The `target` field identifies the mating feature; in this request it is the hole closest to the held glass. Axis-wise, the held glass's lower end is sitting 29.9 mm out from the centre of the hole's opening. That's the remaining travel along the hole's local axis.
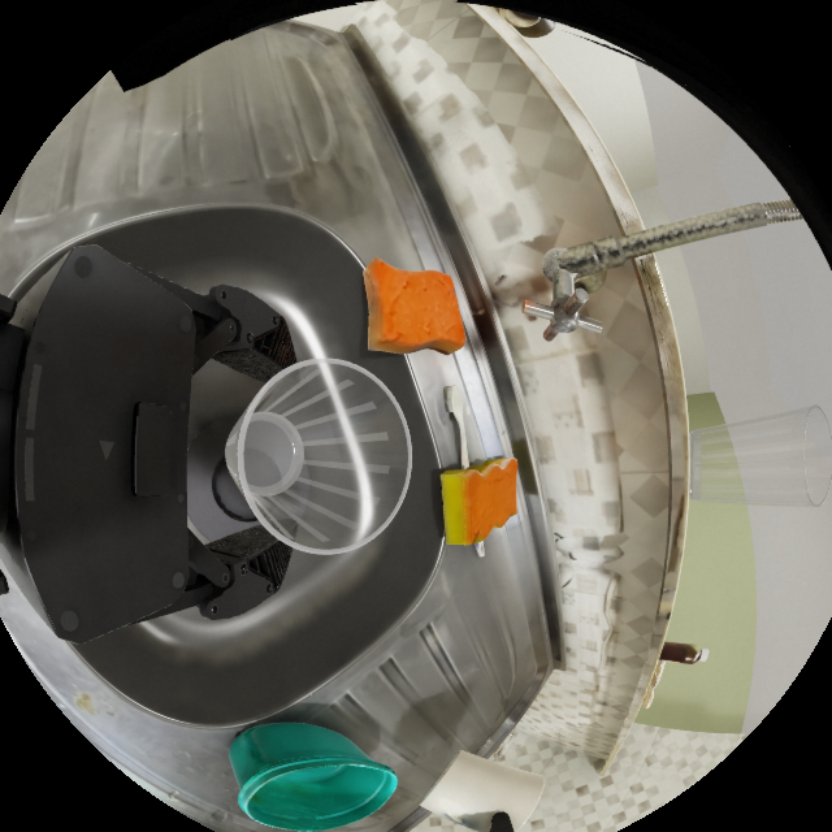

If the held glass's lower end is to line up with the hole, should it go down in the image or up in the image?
down
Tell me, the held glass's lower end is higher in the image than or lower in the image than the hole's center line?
higher
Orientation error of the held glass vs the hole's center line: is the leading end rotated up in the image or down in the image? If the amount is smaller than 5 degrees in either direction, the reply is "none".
none
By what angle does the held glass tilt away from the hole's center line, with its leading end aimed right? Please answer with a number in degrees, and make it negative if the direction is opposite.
-1
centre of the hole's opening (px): (247, 485)
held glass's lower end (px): (262, 453)
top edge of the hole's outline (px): (248, 447)
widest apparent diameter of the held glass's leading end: 75 px
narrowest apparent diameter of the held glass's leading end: 69 px
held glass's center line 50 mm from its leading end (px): (281, 454)
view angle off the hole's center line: 13 degrees
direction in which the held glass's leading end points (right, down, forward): [-0.68, 0.09, 0.73]
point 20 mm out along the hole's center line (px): (252, 487)
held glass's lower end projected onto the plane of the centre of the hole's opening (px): (254, 453)
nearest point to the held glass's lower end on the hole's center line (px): (255, 489)
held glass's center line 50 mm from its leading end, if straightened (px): (280, 454)
